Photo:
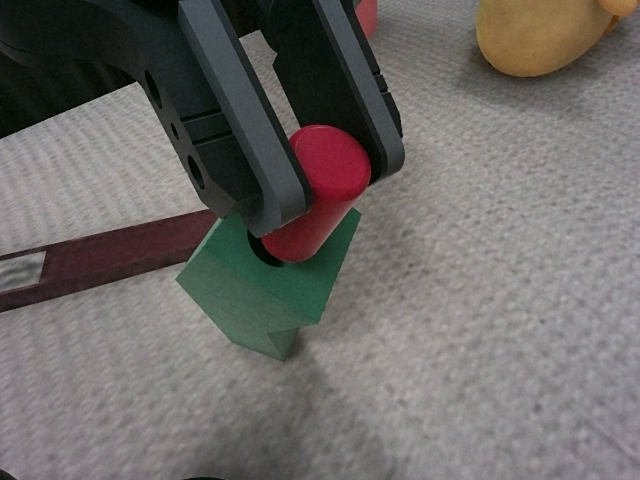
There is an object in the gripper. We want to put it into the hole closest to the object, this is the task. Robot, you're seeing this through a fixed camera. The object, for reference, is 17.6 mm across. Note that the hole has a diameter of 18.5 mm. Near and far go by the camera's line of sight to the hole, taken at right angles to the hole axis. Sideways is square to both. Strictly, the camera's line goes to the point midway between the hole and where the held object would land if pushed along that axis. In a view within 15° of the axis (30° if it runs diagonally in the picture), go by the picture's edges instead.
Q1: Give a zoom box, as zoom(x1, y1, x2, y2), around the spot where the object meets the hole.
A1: zoom(200, 90, 420, 310)
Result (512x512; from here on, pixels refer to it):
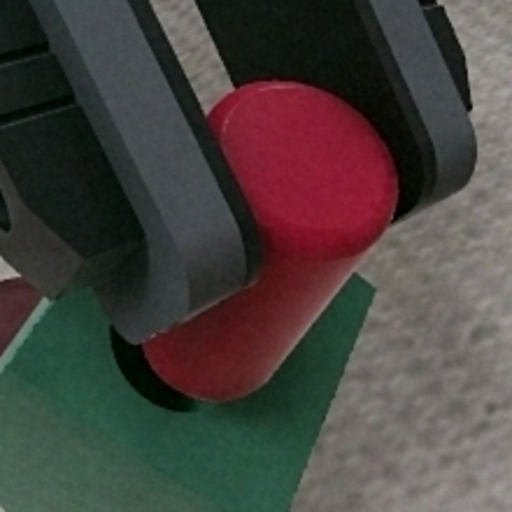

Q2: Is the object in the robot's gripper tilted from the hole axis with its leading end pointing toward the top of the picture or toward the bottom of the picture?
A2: down

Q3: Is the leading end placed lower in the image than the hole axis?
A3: yes

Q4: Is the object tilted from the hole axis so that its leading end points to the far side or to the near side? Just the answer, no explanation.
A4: far side

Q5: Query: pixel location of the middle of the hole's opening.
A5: [180, 340]

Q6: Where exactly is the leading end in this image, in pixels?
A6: [209, 336]

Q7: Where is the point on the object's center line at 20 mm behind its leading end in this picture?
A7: [256, 250]

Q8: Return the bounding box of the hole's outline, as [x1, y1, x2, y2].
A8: [110, 272, 244, 412]

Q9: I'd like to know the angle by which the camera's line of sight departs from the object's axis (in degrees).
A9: 29

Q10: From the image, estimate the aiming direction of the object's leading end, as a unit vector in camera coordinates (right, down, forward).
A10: [-0.31, 0.41, 0.86]

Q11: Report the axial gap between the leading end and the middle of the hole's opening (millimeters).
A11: 5.2

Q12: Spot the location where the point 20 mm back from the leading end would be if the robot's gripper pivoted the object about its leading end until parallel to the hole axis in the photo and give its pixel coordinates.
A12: [301, 274]

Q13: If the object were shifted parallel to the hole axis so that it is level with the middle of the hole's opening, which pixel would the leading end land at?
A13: [190, 349]
